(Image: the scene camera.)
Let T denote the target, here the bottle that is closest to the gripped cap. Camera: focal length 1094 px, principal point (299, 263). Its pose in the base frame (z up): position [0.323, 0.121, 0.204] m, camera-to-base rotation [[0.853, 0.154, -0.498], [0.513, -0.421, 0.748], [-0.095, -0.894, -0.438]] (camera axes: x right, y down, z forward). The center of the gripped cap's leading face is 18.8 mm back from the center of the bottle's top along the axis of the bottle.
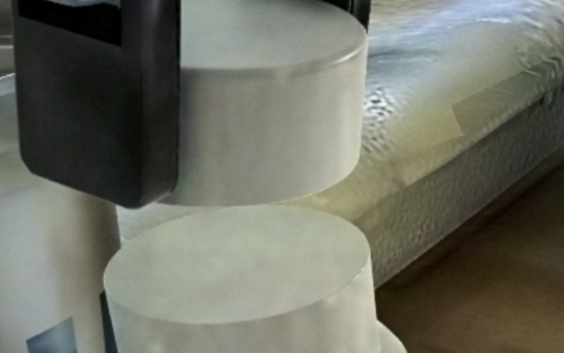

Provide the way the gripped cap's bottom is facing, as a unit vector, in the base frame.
[-0.15, -0.05, -0.99]
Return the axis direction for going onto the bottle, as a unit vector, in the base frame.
[0.00, 0.00, -1.00]
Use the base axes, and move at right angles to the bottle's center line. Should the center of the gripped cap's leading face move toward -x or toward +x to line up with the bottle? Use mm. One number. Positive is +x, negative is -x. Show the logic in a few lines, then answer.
Move to the right ≈ 2.5 mm, along [0.79, 0.61, 0.00]
Move away from the viewer ≈ -0.8 mm, along [-0.61, 0.79, 0.00]
x: 2.5 × 0.79 + -0.8 × -0.61 = 2.5 mm
Answer: +2.5
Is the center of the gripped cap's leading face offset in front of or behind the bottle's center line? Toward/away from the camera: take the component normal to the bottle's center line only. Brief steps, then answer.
Bottom at (203, 143), bottle at (236, 257)
Gap along the axis ≈ 18.8 mm
Pushed straight on, it lands at (219, 257)
Its miss has a component of 2.2 px away from the viewer
Scale that way ≈ 2.74 px/mm
Offset = 2.2 / 2.74 = 0.8 mm
Answer: behind
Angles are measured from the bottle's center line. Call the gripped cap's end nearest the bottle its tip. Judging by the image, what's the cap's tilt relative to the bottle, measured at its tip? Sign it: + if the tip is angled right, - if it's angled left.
-9°
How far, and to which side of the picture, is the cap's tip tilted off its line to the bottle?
9° to the left
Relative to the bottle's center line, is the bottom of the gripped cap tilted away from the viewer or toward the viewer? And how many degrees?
away, 3 deg
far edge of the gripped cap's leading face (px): (198, 90)
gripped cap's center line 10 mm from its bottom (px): (204, 78)
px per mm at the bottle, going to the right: 6.4
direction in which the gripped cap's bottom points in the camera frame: [-0.06, 0.88, 0.47]
